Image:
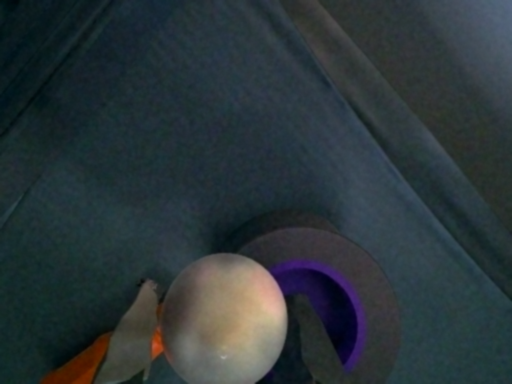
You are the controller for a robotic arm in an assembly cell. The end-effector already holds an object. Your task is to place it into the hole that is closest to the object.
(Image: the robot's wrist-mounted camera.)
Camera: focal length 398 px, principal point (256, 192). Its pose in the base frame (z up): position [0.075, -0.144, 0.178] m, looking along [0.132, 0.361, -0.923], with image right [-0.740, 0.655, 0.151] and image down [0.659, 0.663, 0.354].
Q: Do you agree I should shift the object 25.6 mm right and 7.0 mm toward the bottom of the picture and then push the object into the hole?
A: Not yet. Swing the object's tail end 4° left, pivoting on its leading end. Then make that move, and guide it straight in.
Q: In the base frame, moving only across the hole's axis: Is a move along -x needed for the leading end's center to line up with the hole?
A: yes
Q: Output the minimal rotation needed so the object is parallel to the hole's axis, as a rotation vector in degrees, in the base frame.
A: [3, 2, 1]
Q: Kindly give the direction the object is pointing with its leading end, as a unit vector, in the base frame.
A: [0.20, 0.39, -0.90]
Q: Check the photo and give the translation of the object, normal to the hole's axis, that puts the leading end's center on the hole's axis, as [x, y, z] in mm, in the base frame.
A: [-14.6, 20.8, 7.7]
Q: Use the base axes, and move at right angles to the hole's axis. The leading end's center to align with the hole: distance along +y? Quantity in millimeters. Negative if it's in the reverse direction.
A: +20.8
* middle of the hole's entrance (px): (302, 324)
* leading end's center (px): (225, 315)
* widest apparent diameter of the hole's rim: 116 px
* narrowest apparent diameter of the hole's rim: 110 px
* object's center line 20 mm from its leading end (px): (221, 333)
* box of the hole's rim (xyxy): [246, 268, 357, 382]
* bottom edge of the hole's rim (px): (302, 383)
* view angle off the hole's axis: 14°
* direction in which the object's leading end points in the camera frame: [-0.03, 0.08, 1.00]
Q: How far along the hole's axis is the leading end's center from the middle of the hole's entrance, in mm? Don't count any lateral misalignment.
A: Can't tell exactly from nearly end-on: roughly 7 to 23 mm. A side view would help.
